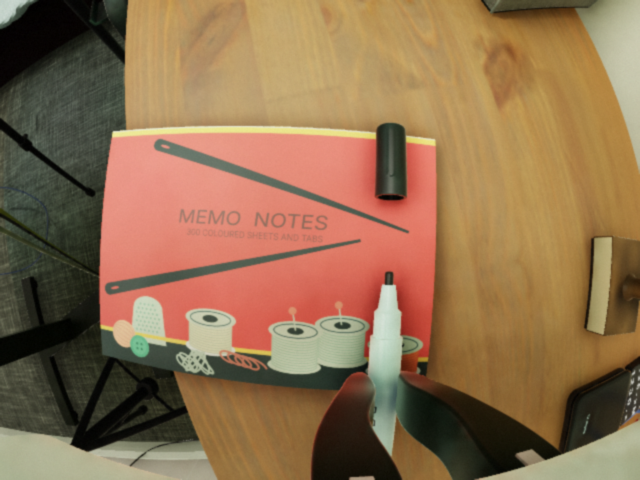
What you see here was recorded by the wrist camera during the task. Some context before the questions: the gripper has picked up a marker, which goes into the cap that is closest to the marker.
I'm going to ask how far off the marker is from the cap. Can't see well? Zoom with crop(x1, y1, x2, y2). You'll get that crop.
crop(320, 150, 510, 340)
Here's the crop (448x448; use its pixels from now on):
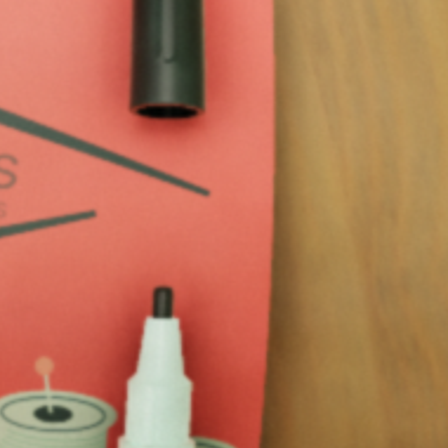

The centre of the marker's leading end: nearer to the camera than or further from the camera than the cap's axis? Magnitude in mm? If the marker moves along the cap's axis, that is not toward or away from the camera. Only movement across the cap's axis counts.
2.3 mm nearer

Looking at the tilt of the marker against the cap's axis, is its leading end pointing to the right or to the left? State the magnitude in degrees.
1° left
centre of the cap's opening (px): (167, 112)
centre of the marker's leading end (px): (163, 286)
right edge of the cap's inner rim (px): (198, 113)
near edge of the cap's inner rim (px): (167, 105)
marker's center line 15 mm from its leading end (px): (160, 366)
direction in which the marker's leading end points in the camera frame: [0.04, -1.00, 0.08]
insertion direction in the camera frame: [0.05, -1.00, 0.07]

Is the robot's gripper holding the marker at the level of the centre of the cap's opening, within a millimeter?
no
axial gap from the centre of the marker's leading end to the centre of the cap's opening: 33.4 mm
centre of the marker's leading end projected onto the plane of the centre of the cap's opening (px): (169, 109)
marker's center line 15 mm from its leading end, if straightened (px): (158, 366)
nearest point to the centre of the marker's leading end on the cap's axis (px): (161, 285)
